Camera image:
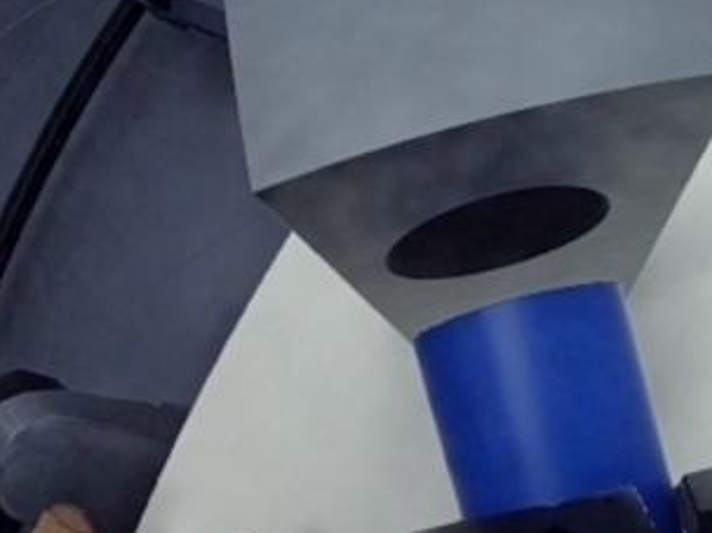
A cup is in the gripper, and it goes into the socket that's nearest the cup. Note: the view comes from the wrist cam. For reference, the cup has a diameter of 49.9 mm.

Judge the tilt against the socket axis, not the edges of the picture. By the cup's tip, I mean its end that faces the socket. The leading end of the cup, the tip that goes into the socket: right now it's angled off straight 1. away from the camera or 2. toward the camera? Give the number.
2
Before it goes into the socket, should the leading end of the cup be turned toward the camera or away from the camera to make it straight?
away
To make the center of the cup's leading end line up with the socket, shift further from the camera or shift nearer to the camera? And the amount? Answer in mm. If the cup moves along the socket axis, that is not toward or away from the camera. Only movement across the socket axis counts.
5 mm nearer
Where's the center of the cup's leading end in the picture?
[516, 313]
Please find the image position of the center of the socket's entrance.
[498, 236]
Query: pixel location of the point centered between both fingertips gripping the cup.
[576, 525]
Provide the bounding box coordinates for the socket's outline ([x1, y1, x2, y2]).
[385, 186, 610, 279]
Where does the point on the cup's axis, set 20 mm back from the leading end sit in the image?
[538, 395]
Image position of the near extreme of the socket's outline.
[487, 196]
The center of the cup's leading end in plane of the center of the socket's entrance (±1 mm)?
No
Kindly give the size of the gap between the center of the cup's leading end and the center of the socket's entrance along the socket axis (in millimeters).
18
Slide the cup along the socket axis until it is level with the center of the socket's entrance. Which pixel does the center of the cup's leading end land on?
[497, 243]
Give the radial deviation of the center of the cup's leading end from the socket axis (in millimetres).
5
